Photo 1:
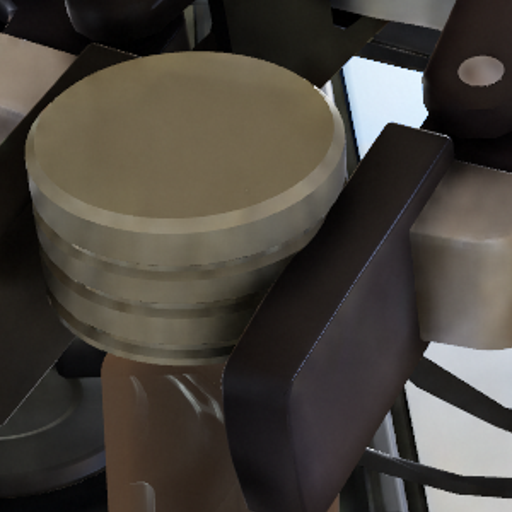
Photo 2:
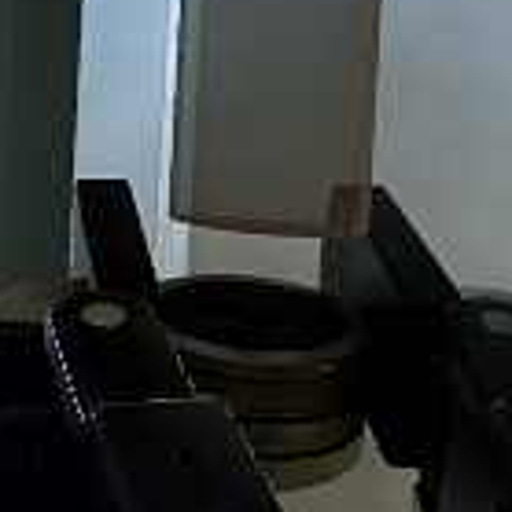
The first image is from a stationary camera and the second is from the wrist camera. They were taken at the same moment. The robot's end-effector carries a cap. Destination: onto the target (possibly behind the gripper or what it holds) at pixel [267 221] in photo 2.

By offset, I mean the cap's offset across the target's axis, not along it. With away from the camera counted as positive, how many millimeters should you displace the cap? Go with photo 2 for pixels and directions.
-1.6 mm

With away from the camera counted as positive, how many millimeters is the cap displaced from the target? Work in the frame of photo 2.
1.6 mm

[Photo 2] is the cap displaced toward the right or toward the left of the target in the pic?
toward the left

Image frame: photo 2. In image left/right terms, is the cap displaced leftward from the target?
Yes

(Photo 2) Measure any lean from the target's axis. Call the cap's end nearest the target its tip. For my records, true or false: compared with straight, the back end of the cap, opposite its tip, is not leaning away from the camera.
False

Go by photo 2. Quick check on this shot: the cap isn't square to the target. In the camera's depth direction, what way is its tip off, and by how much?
Toward the camera, 8.7°
